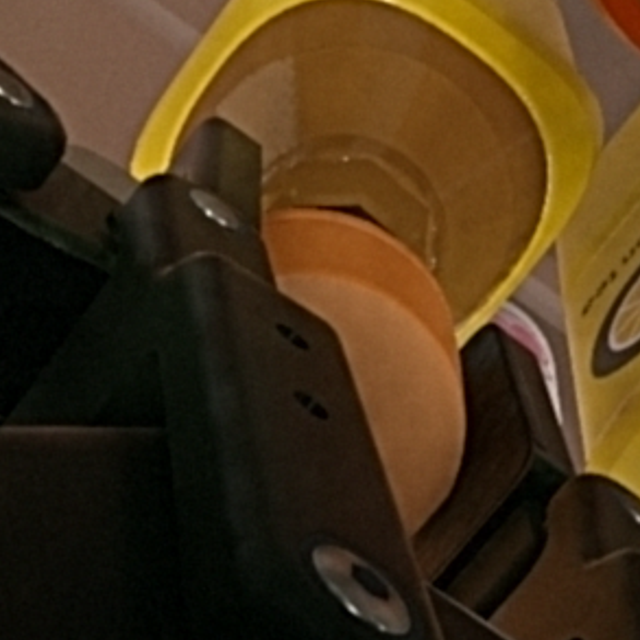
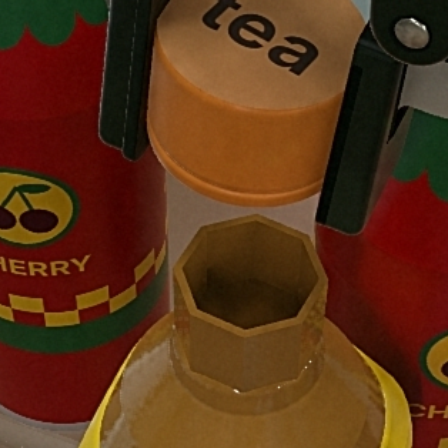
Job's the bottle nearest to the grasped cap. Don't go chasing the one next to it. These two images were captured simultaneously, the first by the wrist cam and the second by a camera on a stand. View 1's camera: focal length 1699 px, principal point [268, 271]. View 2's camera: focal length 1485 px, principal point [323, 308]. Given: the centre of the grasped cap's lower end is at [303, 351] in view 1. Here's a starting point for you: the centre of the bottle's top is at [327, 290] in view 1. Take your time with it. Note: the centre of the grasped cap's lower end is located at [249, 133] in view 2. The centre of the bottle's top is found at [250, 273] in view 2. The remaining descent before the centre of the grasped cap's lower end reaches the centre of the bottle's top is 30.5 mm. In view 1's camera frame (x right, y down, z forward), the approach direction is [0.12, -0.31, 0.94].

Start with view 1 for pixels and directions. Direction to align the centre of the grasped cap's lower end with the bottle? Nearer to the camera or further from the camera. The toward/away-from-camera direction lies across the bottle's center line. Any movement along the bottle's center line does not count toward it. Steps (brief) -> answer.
View 1: leading end at [303, 351], bottle at [327, 290]
View 2: leading end at [249, 133], bottle at [250, 273]
Let g be the gap along the axis, d the offset away from view 1's camera, and s the offset to the right in view 1
s ≈ -0.8 mm
In view 1 it looks 6.6 mm out along the axis: 0.33 g + 0.94 d + 0.01 s = 6.6
In view 2 it looks 21.2 mm out along the axis: 0.6 g - 0.8 d + 0.03 s = 21.2
Solving: g = 30.5 mm, d = -3.7 mm
Answer: Further
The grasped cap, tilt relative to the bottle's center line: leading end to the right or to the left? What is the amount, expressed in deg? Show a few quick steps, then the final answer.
Leading end at [303, 351]
10 mm back along its center line: [301, 387]
If it were straight, that would be at [293, 387]
The difference has a component of 7.6 px to the right
At about 10.29 px/mm, that's 7.6 / 10.29 = 0.7 mm
Its back end leans asin(0.7 / 10) = 4° that way, so its leading end points to the left
Answer: Left, 4°
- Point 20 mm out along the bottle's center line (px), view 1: [312, 349]
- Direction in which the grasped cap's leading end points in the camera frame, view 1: [0.04, -0.31, 0.95]
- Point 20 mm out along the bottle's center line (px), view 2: [253, 196]
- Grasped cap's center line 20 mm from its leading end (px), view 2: [263, 35]
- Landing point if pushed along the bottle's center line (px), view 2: [245, 256]
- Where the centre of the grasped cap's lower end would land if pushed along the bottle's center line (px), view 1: [328, 261]
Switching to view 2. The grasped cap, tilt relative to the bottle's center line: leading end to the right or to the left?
Left
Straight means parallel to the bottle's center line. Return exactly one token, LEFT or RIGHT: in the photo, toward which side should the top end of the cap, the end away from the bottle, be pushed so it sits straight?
LEFT
